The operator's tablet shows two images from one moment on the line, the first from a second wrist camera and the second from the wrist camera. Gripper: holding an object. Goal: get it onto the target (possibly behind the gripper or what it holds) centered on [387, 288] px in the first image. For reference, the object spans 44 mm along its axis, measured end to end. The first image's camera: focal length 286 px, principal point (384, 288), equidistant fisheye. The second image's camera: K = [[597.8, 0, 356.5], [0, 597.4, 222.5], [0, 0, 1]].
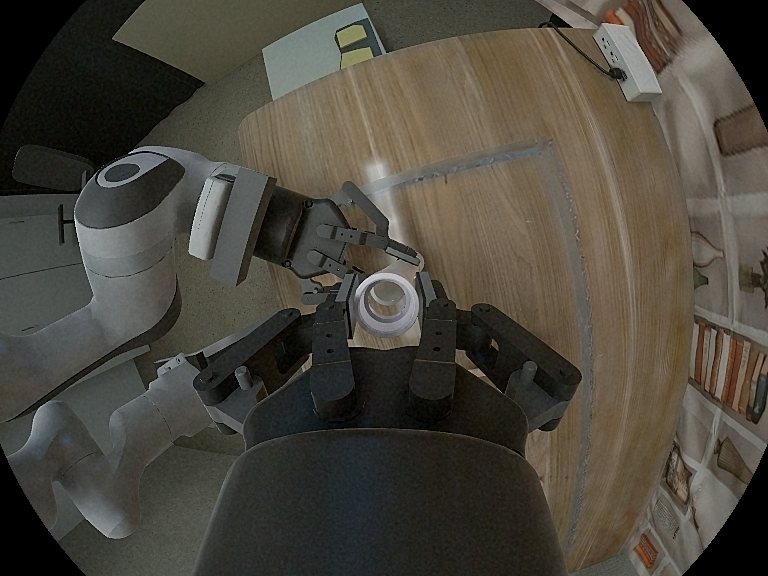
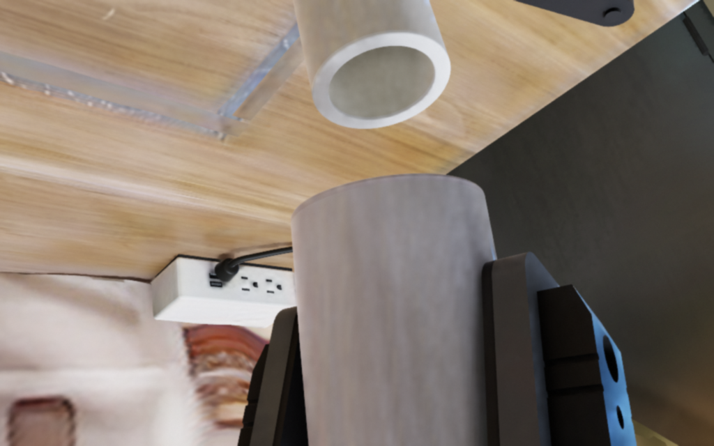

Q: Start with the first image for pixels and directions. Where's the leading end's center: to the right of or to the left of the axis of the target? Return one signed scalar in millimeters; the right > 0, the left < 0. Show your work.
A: Leading end at (388, 295), target at (387, 288)
Gap along the axis ≈ 24.7 mm
Pushed straight on, it lands at (393, 288)
Its miss has a component of 6.8 px to the right
Scale that way ≈ 1.33 px/mm
Offset = 6.8 / 1.33 = 5.1 mm
Answer: 5.1
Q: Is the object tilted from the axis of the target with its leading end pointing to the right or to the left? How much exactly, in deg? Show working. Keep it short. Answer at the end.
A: Leading end at (388, 295)
30 mm back along its center line: (386, 302)
If it were straight, that would be at (378, 306)
The difference has a component of 8.2 px to the right
At about 1.78 px/mm, that's 8.2 / 1.78 = 4.6 mm
Its rear end leans asin(4.6 / 30) = 9° that way, so its leading end points to the left
Answer: Left, 9°
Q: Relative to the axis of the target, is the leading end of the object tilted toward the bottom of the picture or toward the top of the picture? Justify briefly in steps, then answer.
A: Leading end at (388, 295)
30 mm back along its center line: (386, 302)
If it were straight, that would be at (378, 306)
The difference has a component of 4.4 px toward the top of the picture
At about 1.76 px/mm, that's 4.4 / 1.76 = 2.5 mm
Its rear end leans asin(2.5 / 30) = 5° that way, so its leading end points toward the bottom of the picture
Answer: Down
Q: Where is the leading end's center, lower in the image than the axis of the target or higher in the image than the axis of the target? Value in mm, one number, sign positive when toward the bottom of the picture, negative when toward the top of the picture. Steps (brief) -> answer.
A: Leading end at (388, 295), target at (387, 288)
Gap along the axis ≈ 24.7 mm
Pushed straight on, it lands at (393, 288)
Its miss has a component of 0.2 px toward the bottom of the picture
Scale that way ≈ 1.33 px/mm
Offset = 0.2 / 1.33 = 0.2 mm
Answer: 0.2
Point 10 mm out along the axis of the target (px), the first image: (384, 290)
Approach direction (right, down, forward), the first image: [0.19, -0.18, 0.97]
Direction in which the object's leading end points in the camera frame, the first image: [0.04, -0.10, 0.99]
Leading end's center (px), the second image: (387, 210)
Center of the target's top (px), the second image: (382, 86)
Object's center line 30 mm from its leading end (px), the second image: (410, 386)
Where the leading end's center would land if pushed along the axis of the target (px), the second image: (359, 99)
